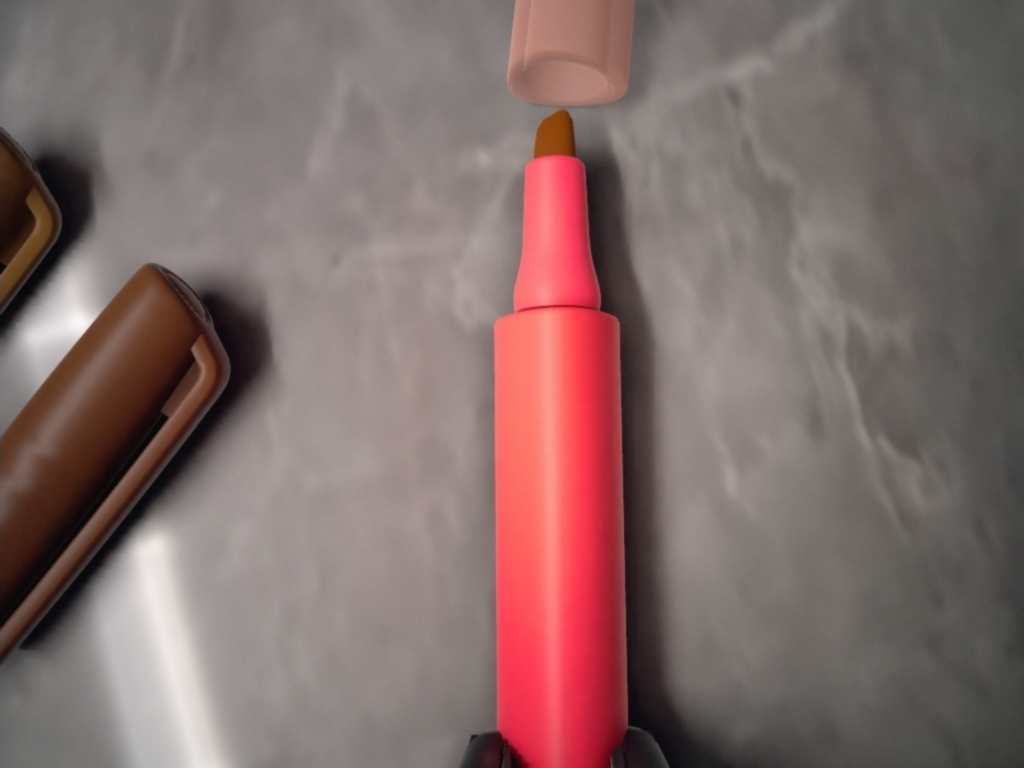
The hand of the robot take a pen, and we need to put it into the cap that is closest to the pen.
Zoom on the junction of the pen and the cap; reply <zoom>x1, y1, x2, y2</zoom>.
<zoom>420, 0, 800, 380</zoom>
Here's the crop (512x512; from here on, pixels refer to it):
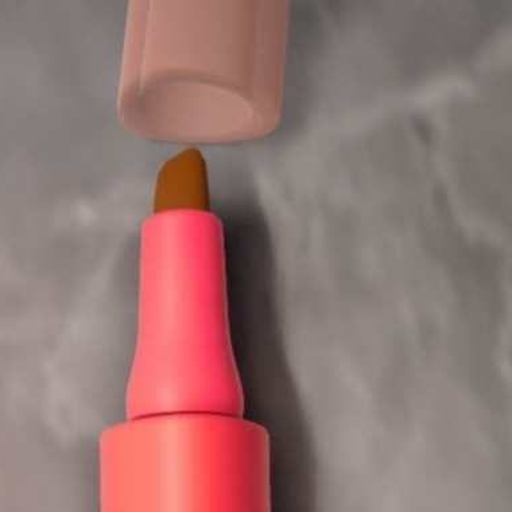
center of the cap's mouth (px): [194, 111]
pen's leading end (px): [185, 147]
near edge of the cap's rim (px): [196, 84]
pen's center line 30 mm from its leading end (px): [190, 469]
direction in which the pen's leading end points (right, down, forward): [-0.01, -1.00, 0.09]
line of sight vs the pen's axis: 66°
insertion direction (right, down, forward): [0.10, -0.99, 0.08]
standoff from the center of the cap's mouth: 4.3 mm
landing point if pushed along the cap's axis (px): [190, 101]
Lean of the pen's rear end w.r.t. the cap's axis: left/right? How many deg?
right, 6°
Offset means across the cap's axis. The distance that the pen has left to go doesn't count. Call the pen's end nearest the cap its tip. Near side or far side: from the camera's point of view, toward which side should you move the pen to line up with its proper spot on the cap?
Far side
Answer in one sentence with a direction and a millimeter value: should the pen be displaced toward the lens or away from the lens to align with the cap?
It should be displaced 1.9 mm away from the lens.
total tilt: 6°
